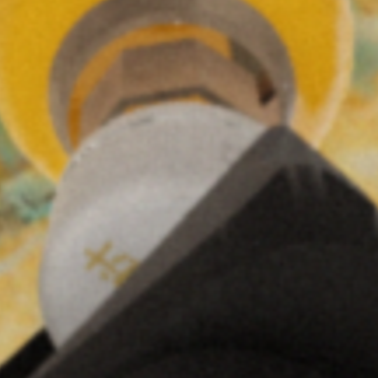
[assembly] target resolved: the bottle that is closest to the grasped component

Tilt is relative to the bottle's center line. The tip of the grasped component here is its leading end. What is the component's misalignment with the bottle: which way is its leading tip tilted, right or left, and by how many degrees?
Right, 4 degrees

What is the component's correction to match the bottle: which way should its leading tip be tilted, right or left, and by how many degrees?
Left, 4 degrees
